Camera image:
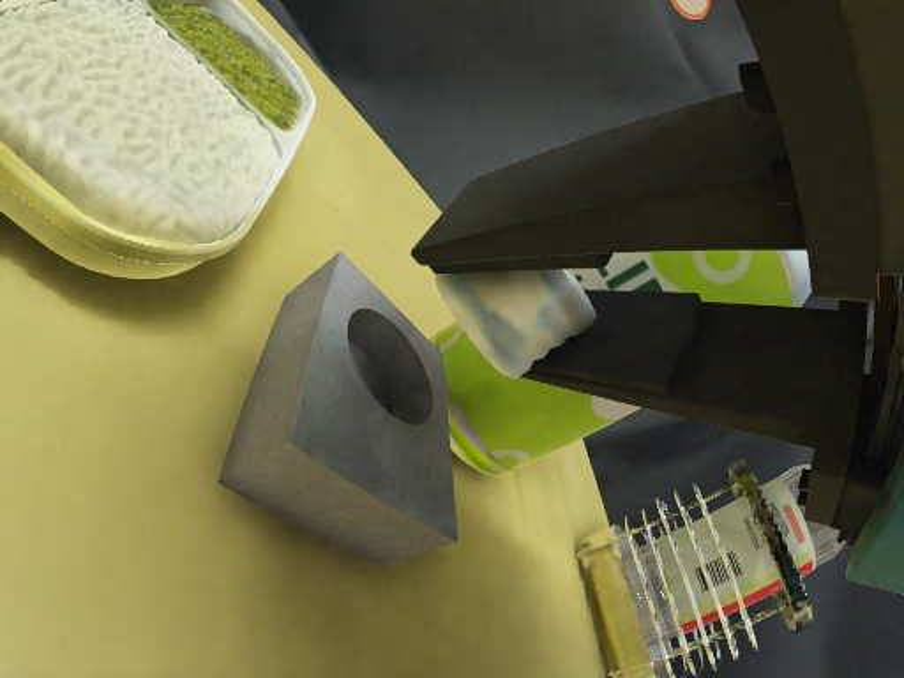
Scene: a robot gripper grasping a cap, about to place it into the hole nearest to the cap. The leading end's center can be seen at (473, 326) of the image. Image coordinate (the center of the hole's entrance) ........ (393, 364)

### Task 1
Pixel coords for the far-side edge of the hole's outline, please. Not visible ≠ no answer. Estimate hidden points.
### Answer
(416, 351)
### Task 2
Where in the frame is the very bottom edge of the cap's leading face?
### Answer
(512, 380)
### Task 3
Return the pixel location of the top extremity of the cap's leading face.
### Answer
(433, 272)
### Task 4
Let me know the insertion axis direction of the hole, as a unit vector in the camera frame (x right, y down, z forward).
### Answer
[-0.81, 0.49, 0.32]
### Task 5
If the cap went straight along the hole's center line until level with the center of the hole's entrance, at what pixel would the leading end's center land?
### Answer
(391, 375)
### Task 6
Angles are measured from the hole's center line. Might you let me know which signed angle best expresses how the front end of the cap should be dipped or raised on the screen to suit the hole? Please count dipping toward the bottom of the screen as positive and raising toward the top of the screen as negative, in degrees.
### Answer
-5°
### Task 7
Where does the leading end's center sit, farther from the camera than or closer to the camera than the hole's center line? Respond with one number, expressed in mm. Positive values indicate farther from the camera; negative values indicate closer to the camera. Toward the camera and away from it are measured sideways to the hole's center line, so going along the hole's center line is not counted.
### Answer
-3.6
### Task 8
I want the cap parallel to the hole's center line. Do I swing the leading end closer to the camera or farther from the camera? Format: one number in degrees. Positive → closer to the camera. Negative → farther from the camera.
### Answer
-7
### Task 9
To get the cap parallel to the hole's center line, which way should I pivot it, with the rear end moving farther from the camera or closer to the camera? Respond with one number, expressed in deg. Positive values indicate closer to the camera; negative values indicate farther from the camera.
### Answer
7
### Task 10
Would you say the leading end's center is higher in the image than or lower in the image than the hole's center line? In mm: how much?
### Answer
Lower, 1.8 mm
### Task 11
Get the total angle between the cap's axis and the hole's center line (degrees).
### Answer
9°
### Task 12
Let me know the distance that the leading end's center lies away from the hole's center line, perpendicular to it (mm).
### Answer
4.0 mm
